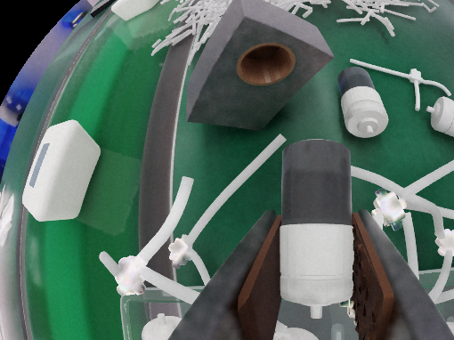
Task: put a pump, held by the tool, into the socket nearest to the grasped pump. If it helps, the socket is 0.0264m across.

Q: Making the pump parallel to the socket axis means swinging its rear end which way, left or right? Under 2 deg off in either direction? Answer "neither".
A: right

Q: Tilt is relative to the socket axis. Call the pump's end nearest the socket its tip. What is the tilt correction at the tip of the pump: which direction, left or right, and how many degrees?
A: Left, 15°

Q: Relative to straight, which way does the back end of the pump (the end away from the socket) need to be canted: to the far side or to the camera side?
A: Camera side

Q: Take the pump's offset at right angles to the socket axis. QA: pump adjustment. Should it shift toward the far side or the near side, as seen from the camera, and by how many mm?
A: Far side, 6 mm
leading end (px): [316, 148]
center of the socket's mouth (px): [266, 65]
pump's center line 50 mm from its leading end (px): [316, 287]
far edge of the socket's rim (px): [272, 81]
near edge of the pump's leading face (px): [313, 135]
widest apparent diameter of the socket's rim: 53 px
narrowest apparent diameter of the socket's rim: 36 px
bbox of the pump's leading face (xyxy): [286, 135, 346, 158]
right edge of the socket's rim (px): [291, 58]
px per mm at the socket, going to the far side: 1.4
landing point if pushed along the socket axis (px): [283, 52]
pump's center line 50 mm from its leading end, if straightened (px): [354, 284]
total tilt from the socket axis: 16 deg
